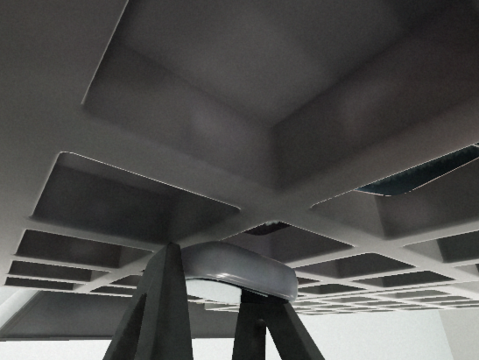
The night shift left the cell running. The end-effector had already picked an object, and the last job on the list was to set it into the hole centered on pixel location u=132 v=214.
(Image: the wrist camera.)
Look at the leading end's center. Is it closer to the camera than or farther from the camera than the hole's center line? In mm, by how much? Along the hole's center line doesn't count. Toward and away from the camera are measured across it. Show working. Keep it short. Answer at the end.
Leading end at [222, 259], hole at [132, 214]
Gap along the axis ≈ 17.4 mm
Pushed straight in, it lands at [222, 211]
Its miss has a component of 9.5 px closer to the camera
Scale that way ≈ 1.01 px/mm
Offset = 9.5 / 1.01 = 9.4 mm
So: 9.4 mm closer

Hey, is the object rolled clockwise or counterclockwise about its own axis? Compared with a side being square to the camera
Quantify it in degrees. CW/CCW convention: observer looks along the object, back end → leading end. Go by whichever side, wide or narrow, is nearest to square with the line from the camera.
33° clockwise

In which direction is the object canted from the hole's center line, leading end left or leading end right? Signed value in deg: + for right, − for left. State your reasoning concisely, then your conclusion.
Leading end at [222, 259]
10 mm back along its center line: [217, 289]
If it were straight, that would be at [222, 289]
The difference has a component of 4.6 px left
At about 3.03 px/mm, that's 4.6 / 3.03 = 1.5 mm
Its back end leans asin(1.5 / 10) = 9° that way, so its leading end points right
So: 9
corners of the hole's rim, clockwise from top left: [58, 149], [244, 210], [167, 245], [29, 218]
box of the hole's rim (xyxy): [29, 149, 244, 245]
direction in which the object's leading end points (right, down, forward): [0.16, -0.88, 0.45]
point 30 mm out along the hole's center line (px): [118, 298]
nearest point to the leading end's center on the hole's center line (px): [124, 260]
